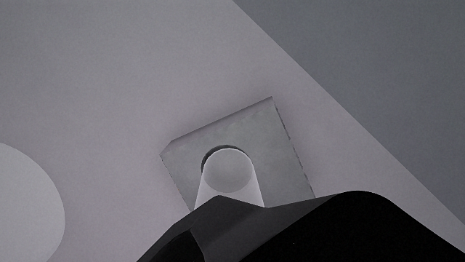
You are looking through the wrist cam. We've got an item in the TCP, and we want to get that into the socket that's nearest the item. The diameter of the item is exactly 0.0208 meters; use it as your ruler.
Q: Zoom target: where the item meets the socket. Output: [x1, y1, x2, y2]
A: [180, 130, 280, 230]
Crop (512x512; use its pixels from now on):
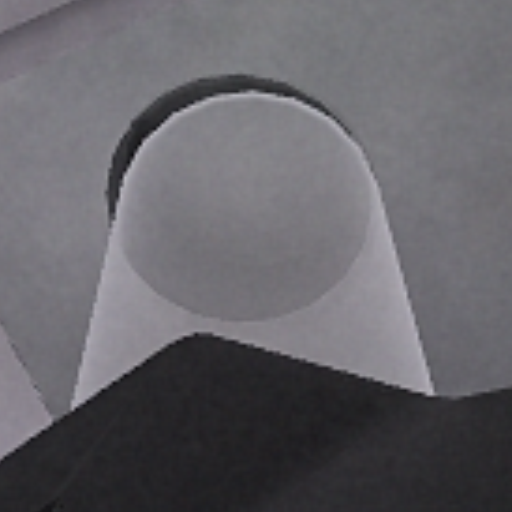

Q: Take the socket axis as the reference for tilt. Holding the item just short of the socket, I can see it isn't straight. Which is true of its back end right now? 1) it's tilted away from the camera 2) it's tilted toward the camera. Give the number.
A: 2

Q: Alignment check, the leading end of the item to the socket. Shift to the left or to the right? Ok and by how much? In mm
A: 1.1 mm left

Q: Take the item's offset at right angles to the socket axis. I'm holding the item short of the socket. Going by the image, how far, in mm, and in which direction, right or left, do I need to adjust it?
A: 1.1 mm, left

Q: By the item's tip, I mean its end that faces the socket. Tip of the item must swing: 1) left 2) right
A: 2

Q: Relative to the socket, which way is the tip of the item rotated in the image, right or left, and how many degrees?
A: Left, 4 degrees
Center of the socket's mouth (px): [238, 201]
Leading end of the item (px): [249, 213]
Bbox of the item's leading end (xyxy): [119, 88, 378, 333]
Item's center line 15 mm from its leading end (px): [250, 285]
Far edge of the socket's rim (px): [214, 319]
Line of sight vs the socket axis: 23 deg
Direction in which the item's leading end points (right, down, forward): [-0.02, -0.21, 0.98]
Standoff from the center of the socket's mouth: 1.9 mm
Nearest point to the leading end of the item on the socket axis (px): [236, 210]
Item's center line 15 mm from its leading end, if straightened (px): [233, 296]
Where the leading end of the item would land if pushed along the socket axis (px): [250, 204]
